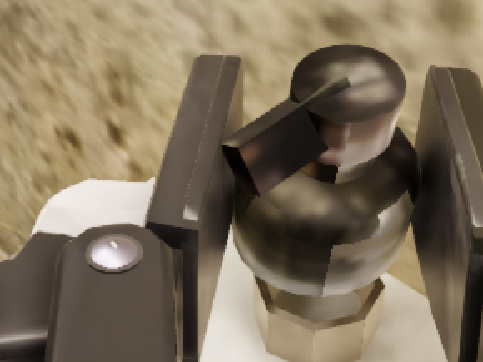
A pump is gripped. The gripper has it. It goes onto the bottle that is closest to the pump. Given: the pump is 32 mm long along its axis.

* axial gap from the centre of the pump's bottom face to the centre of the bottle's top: 11.1 mm

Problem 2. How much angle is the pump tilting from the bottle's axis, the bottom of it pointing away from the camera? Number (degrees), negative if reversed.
+10.6

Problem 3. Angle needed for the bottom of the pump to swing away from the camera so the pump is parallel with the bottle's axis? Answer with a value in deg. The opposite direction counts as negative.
-10.6
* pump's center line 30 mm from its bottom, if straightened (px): (327, 52)
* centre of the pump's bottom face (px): (318, 226)
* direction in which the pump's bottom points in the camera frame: [-0.07, 0.68, 0.73]
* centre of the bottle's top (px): (318, 280)

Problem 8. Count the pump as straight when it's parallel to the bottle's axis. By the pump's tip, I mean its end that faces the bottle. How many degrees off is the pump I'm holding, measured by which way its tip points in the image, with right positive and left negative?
-5.2°

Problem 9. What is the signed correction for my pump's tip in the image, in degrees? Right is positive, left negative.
5.2°

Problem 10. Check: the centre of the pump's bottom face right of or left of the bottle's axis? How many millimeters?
left, 0.4 mm
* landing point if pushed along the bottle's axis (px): (315, 280)
